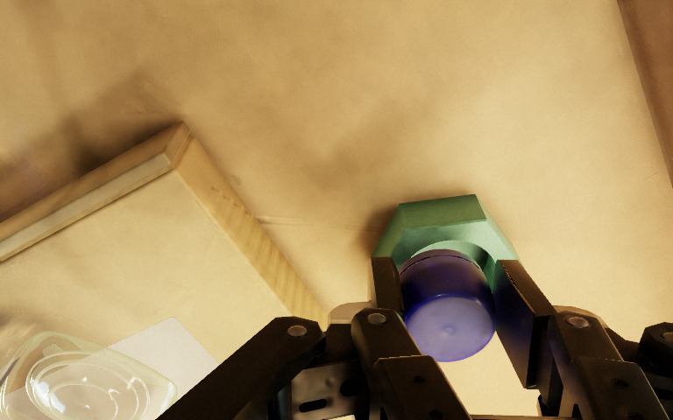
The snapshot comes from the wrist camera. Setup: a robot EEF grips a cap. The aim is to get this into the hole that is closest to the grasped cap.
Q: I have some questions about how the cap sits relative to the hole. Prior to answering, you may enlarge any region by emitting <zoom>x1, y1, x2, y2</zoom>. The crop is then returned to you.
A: <zoom>320, 120, 530, 330</zoom>
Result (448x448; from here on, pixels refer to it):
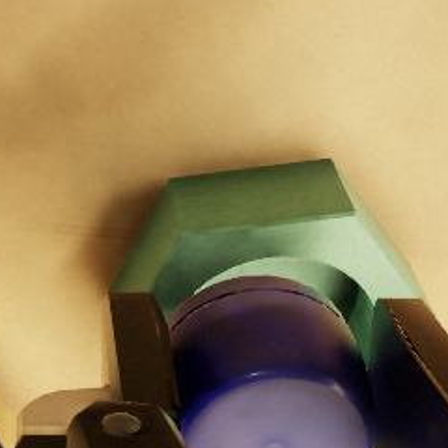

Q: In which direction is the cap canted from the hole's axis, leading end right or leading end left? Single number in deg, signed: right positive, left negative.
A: 1

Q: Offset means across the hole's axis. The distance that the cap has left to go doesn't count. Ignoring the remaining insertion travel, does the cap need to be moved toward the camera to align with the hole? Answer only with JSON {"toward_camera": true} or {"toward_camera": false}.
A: {"toward_camera": false}

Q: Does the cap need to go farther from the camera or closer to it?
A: Farther from the camera, by 10.5 mm.

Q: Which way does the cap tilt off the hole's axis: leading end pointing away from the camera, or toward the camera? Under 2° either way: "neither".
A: neither

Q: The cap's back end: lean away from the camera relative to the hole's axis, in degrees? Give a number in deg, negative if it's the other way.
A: -1

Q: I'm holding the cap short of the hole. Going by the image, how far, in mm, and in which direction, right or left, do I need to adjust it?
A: 3.8 mm, right

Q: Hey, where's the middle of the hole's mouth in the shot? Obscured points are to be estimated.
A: (273, 342)

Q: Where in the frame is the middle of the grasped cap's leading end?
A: (251, 350)

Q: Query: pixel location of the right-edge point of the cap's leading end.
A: (347, 327)

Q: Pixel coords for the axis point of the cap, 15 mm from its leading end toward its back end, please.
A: (266, 416)

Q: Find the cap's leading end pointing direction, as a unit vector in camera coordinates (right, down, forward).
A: [0.01, -0.51, 0.86]

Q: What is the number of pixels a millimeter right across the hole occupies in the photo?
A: 6.0

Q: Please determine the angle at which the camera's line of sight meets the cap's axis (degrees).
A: 39

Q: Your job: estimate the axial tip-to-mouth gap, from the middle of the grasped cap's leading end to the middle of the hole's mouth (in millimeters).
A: 13.1

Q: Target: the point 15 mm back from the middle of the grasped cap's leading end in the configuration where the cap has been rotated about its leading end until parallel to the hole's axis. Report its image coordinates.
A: (269, 417)

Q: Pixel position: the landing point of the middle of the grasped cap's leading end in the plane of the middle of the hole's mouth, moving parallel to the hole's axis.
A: (237, 300)
